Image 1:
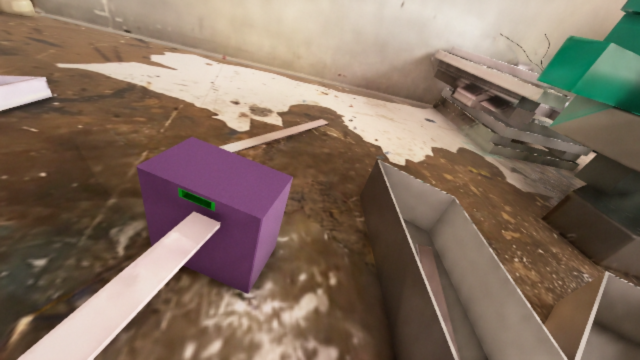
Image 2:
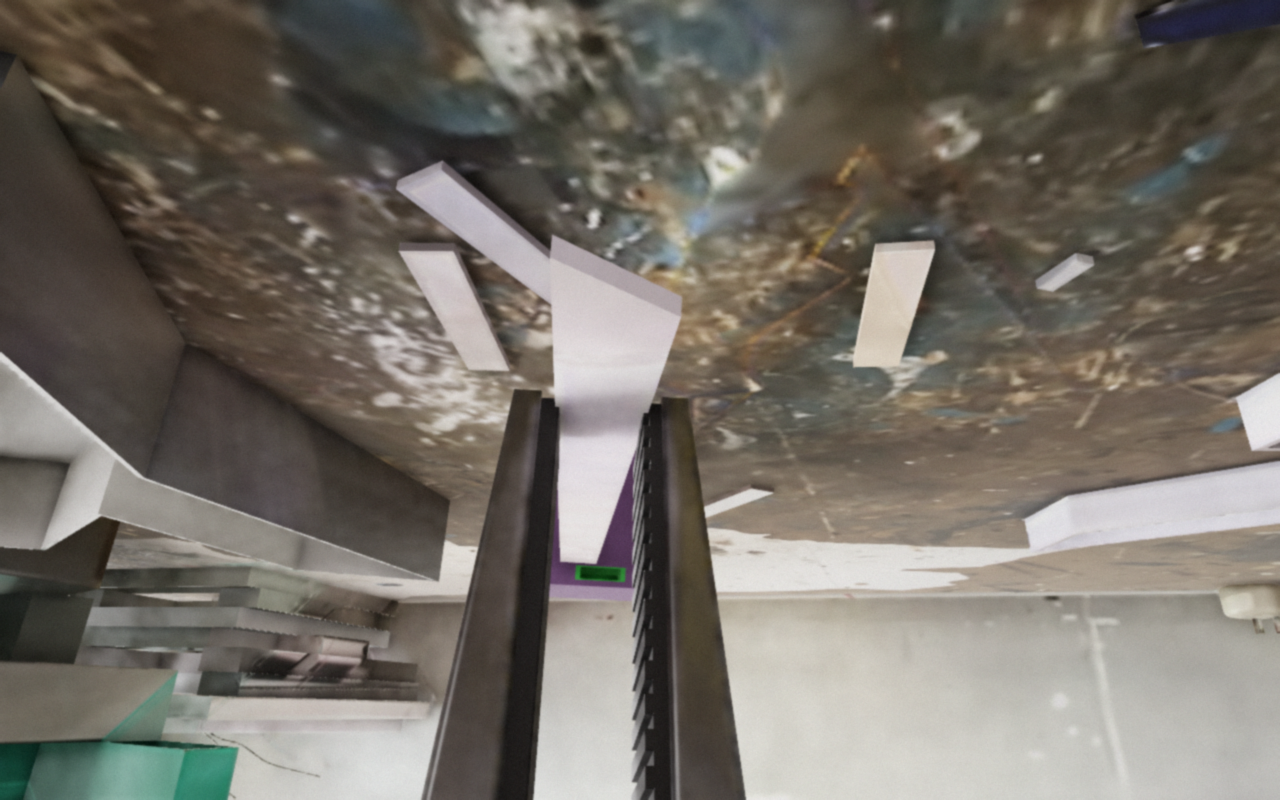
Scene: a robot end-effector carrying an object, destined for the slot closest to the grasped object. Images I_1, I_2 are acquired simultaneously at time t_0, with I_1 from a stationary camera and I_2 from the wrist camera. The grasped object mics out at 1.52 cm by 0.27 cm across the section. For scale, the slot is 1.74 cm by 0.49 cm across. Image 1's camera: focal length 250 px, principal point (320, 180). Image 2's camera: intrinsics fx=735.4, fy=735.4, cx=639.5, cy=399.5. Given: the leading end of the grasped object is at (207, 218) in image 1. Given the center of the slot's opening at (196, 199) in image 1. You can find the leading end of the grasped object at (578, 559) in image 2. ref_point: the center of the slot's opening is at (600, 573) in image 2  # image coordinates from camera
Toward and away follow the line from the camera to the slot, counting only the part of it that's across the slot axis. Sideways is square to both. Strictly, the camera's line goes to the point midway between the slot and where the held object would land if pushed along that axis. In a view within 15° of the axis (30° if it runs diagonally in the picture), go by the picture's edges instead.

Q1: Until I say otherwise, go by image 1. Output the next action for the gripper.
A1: Tilt the object's back end 2° away from the viewer, pivoting on its leading end. Move the object 11 mm toward the top of the picture and 1 mm away from the viewer. Then guide it straight in.
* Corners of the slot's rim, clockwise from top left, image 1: (181, 190), (211, 202), (211, 209), (182, 196)
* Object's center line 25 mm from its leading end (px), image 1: (170, 253)
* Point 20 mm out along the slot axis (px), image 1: (167, 224)
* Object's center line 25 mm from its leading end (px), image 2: (579, 551)
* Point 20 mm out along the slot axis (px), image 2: (602, 565)
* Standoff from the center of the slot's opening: 5 mm
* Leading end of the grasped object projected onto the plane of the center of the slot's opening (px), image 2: (578, 561)
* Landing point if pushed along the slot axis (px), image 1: (213, 212)

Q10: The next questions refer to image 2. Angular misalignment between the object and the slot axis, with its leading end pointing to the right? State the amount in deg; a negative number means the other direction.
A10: 0

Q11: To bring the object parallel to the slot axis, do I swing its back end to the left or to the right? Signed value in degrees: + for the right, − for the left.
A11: 0

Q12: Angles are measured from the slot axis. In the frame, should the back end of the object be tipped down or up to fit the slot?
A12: up
